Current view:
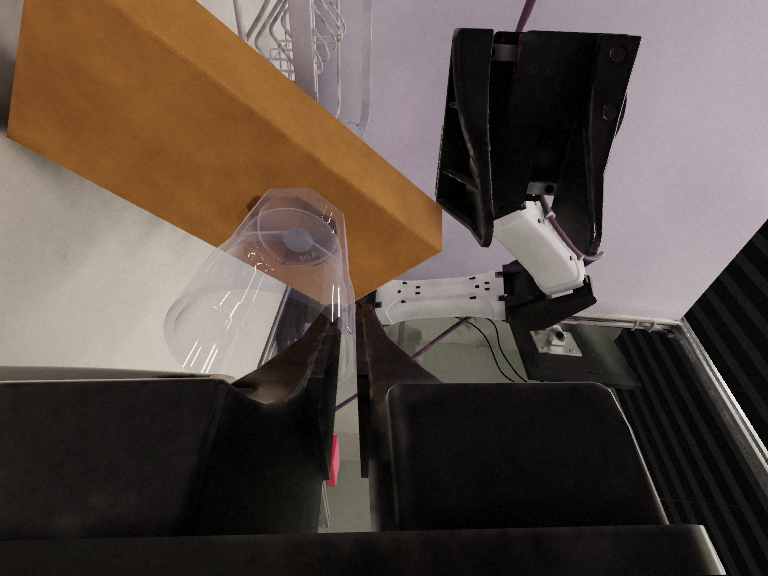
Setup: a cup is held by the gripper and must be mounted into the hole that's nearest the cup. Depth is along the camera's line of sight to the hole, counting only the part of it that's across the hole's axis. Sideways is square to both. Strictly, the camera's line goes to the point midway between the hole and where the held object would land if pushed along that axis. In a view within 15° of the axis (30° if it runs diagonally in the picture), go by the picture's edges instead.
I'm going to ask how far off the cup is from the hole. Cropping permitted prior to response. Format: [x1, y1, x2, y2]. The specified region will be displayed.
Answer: [150, 100, 500, 450]
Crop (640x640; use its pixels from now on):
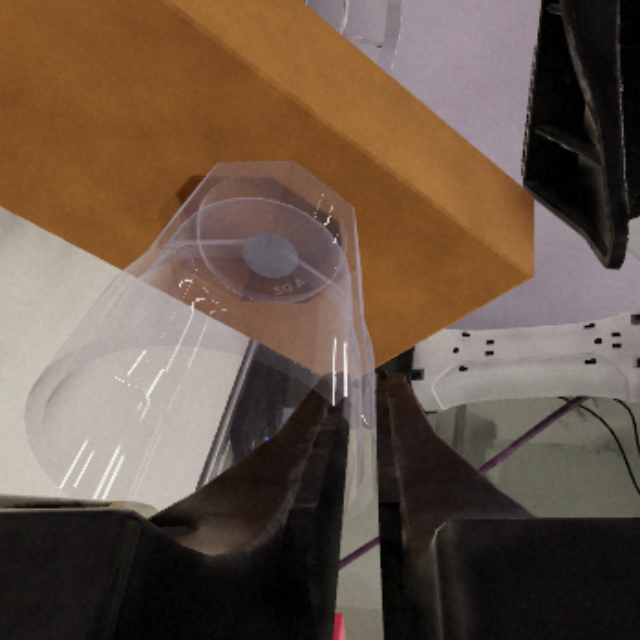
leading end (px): x=272, y=237
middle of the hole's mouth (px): x=254, y=245
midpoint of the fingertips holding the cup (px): x=362, y=368
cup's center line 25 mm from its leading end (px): x=254, y=299
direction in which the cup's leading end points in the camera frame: [0.01, -0.68, 0.73]
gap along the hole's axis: 7.3 mm
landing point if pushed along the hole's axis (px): x=278, y=217
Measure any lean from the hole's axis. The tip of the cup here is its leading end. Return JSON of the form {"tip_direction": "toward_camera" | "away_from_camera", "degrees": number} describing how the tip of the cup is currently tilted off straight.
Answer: {"tip_direction": "away_from_camera", "degrees": 12}
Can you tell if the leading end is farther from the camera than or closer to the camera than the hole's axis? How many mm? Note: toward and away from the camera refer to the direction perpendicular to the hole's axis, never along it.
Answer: 13.6 mm closer
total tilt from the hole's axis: 12°
